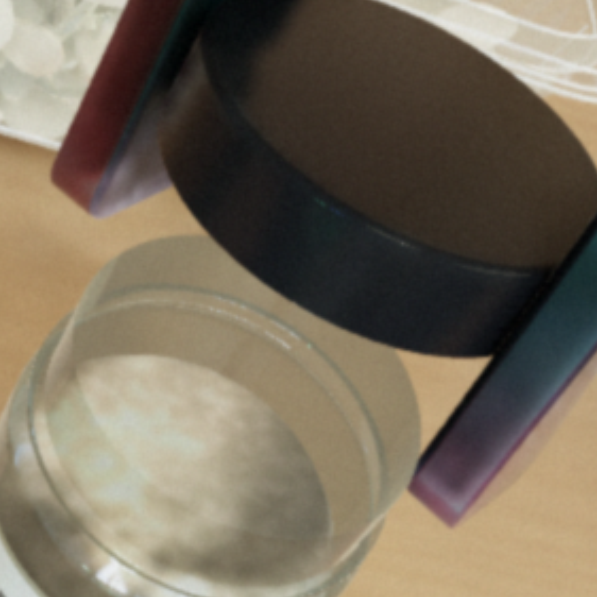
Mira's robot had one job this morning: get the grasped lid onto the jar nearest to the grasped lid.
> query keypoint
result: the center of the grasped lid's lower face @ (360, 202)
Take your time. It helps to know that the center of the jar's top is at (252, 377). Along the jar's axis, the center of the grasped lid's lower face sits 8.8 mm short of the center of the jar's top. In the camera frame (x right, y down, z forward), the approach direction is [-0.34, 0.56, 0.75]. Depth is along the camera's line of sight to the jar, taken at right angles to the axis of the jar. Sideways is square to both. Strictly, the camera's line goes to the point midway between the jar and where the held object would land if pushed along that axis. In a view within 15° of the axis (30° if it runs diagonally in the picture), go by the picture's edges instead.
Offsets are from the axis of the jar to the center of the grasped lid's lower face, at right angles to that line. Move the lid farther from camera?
No

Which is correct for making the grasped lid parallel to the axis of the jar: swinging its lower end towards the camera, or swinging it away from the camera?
Away

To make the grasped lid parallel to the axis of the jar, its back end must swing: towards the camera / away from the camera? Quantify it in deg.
Towards, 8°

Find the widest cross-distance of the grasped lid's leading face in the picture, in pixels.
443 px

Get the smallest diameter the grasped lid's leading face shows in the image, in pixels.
222 px

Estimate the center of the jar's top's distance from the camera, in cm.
14.7 cm

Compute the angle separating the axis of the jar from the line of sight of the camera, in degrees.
45°

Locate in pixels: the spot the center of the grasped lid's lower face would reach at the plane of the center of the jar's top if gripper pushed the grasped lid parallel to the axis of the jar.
(322, 261)
